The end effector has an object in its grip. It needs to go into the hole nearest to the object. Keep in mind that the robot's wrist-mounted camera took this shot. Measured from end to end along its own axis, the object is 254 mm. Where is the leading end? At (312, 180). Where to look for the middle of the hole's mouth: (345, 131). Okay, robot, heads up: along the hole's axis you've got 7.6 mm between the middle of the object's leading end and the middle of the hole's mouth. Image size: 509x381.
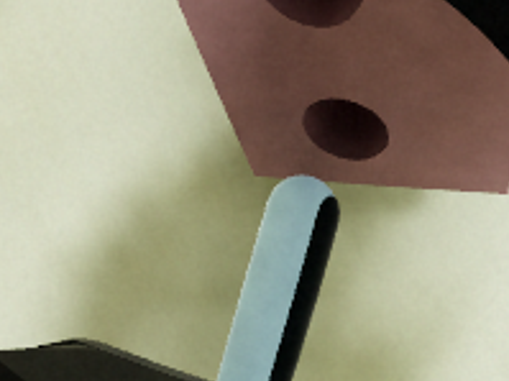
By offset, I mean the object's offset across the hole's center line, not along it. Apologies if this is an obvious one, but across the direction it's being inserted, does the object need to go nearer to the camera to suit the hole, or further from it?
nearer
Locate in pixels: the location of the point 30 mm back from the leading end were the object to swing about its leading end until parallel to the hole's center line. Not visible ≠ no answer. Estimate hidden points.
(270, 328)
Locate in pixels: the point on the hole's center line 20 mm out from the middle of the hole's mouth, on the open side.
(322, 223)
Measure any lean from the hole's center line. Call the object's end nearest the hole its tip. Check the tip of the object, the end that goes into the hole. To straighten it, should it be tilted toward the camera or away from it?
Away from it
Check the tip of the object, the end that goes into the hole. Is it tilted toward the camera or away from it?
Toward the camera
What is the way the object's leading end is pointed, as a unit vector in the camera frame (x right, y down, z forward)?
[0.28, -0.84, 0.46]
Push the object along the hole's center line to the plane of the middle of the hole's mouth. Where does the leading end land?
(320, 148)
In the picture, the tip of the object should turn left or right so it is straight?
left
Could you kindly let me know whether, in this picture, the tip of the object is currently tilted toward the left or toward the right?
The tip is tilted toward the right.
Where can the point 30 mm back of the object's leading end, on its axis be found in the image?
(264, 333)
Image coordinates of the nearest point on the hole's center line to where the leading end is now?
(337, 164)
